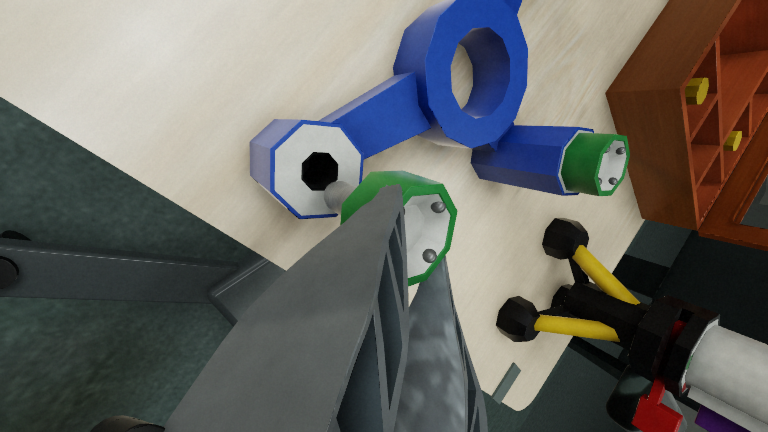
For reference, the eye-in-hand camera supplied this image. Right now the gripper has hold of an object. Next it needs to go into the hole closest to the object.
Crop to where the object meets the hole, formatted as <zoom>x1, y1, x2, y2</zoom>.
<zoom>260, 120, 390, 250</zoom>
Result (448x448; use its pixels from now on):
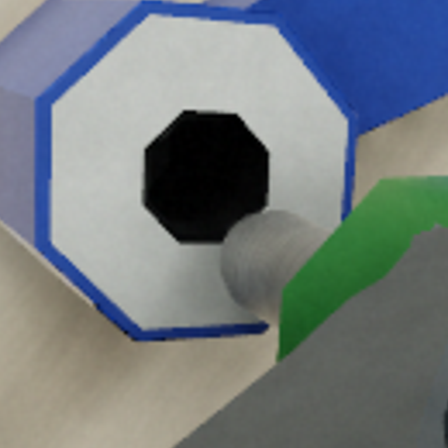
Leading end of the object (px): (257,255)
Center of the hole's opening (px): (207,178)
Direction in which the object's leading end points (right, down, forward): [-0.62, -0.32, 0.71]
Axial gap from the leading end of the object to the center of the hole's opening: 4.8 mm
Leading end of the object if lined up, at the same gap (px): (223,184)
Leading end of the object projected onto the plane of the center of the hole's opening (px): (240,246)
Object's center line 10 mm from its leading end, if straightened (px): (296,274)
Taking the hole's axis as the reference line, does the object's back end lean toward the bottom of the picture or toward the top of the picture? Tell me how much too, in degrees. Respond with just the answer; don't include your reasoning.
1 degree down
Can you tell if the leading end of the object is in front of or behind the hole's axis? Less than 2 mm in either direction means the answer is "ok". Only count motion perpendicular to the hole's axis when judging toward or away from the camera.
Behind
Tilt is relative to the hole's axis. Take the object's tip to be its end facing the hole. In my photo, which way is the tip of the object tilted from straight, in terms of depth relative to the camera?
Toward the camera
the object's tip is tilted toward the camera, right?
yes
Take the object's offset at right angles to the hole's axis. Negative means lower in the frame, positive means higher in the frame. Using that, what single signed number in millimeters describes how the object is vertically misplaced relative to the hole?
-5.4 mm
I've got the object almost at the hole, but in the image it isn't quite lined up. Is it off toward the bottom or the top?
bottom
